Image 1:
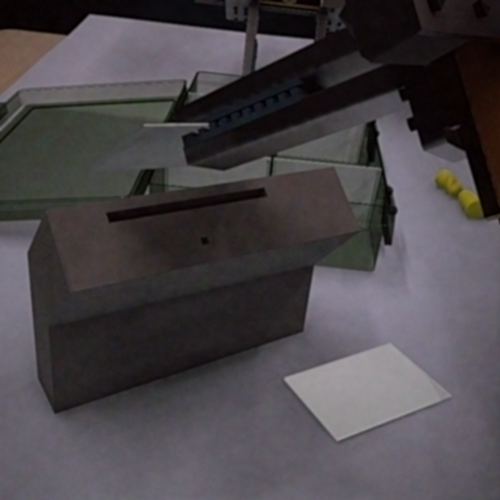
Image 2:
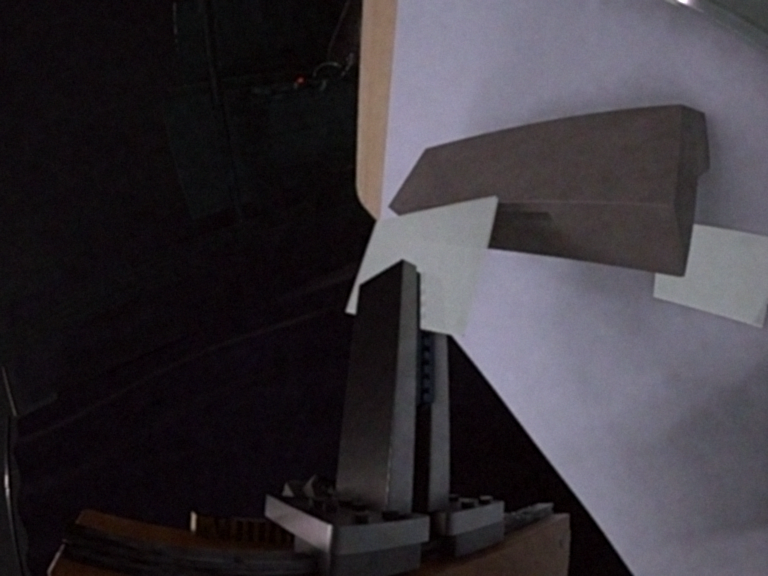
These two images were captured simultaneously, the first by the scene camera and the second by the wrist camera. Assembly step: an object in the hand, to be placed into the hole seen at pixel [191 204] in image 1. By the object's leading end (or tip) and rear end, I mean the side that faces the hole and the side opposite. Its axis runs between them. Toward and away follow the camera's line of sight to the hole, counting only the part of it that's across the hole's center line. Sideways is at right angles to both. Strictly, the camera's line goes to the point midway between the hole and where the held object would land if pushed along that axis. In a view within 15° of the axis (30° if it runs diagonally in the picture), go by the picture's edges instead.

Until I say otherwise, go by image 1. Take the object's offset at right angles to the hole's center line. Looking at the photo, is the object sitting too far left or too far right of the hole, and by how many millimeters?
Too far left, 15 mm
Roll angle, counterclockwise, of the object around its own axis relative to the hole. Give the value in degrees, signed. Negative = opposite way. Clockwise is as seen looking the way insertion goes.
-1
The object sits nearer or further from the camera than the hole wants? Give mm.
Further, 1 mm.
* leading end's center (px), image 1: (167, 166)
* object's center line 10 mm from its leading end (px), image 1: (181, 156)
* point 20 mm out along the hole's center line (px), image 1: (212, 178)
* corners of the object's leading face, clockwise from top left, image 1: (87, 168), (234, 161), (235, 164), (88, 172)
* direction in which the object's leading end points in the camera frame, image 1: [-0.60, 0.23, 0.77]
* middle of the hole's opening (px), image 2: (473, 214)
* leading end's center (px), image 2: (426, 210)
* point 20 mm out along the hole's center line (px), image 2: (448, 261)
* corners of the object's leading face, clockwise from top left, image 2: (376, 221), (496, 195), (498, 196), (378, 222)
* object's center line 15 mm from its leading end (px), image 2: (414, 249)
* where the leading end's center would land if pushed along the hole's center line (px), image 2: (436, 193)
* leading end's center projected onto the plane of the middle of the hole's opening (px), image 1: (160, 176)
